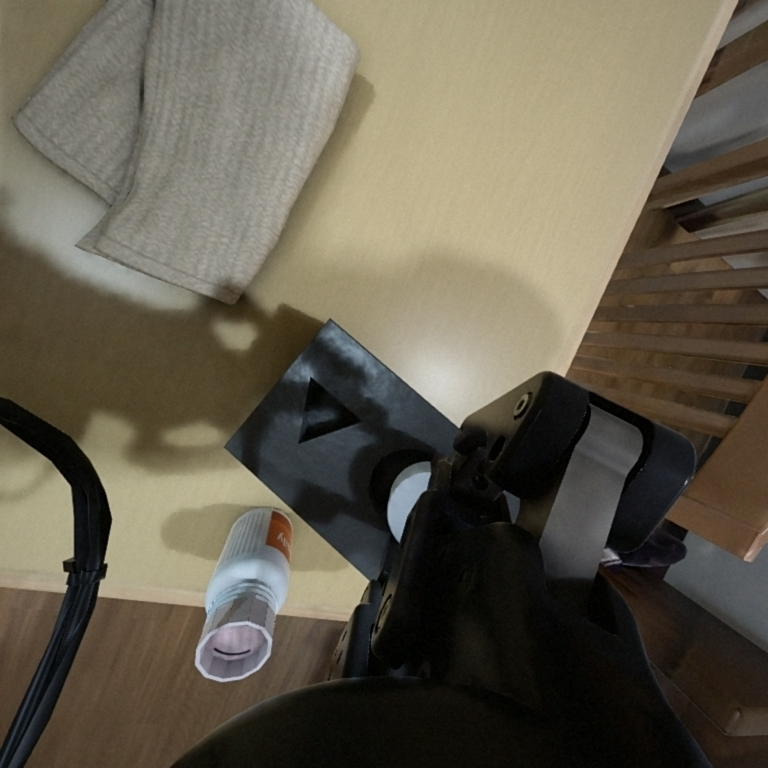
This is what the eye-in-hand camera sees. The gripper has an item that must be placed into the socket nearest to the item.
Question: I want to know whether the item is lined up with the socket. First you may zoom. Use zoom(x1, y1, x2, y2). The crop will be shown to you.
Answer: zoom(330, 390, 550, 610)
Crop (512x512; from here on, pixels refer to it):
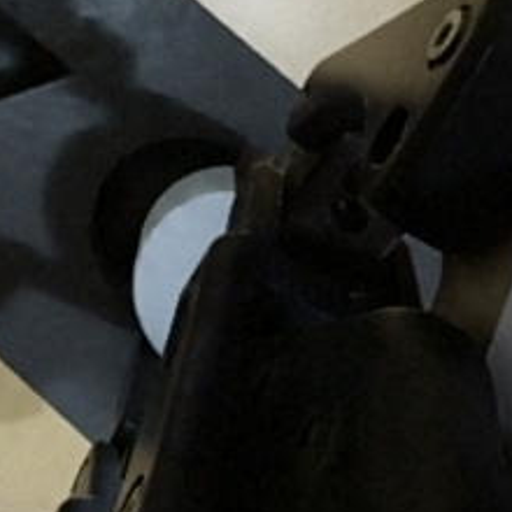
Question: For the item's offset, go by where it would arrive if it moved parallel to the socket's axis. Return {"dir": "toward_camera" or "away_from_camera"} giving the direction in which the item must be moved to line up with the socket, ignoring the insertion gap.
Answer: {"dir": "toward_camera"}
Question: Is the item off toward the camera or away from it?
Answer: away
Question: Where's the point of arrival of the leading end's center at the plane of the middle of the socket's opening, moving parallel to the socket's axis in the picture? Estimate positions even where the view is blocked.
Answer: (229, 246)
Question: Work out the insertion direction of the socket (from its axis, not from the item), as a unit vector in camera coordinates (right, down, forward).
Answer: [0.08, -0.01, 1.00]
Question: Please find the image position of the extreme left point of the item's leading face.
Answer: (139, 263)
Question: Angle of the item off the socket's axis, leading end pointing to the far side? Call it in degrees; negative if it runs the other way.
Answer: 0
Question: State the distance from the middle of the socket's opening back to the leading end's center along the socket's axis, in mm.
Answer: 6.7 mm
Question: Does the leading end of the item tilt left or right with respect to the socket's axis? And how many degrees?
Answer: Right, 2°
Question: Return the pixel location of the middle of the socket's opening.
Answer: (184, 232)
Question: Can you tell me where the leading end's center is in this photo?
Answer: (231, 258)
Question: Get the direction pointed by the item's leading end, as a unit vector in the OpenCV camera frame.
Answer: [0.12, -0.02, 0.99]
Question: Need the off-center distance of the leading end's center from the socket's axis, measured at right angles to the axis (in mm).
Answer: 11.6 mm
